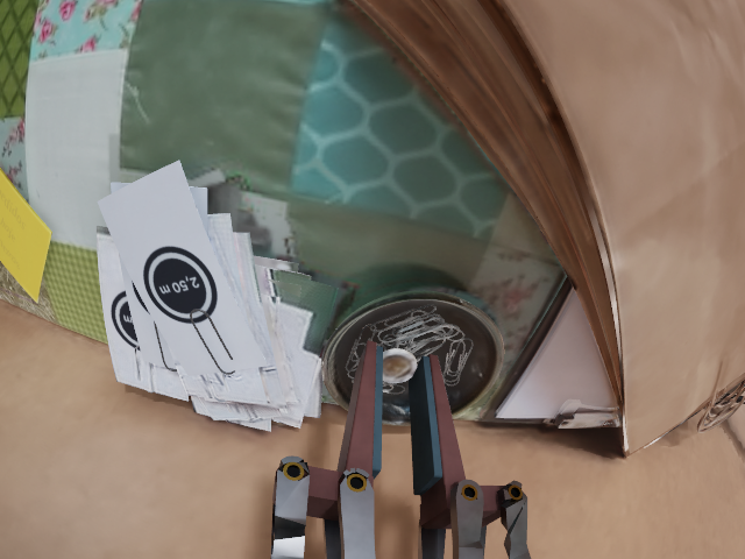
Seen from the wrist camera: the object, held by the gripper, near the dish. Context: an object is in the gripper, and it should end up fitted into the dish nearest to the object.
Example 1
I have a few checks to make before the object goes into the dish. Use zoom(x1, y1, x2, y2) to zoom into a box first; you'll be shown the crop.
zoom(150, 70, 580, 500)
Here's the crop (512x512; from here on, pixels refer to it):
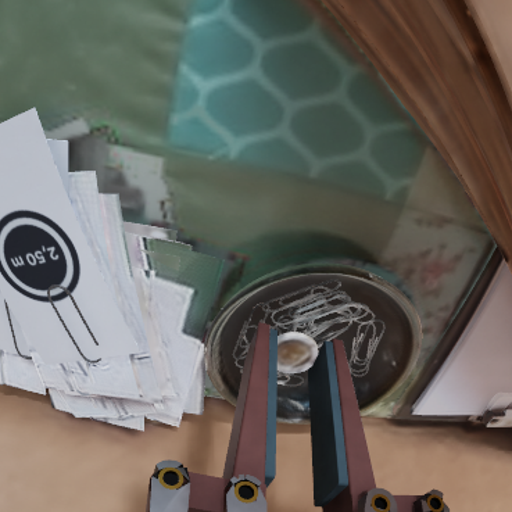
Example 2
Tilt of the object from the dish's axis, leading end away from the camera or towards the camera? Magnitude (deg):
away, 4 degrees
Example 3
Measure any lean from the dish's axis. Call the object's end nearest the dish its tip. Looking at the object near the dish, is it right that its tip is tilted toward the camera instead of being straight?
No
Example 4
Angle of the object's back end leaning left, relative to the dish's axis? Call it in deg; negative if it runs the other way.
0
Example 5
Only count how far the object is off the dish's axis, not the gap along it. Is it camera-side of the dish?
Yes.
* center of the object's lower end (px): (292, 351)
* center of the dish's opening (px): (316, 361)
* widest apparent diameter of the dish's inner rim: 208 px
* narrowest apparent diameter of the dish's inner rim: 145 px
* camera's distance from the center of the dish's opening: 16.8 cm
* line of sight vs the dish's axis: 47 degrees
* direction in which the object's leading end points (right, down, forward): [0.01, -0.45, 0.89]
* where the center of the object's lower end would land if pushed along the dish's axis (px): (292, 347)
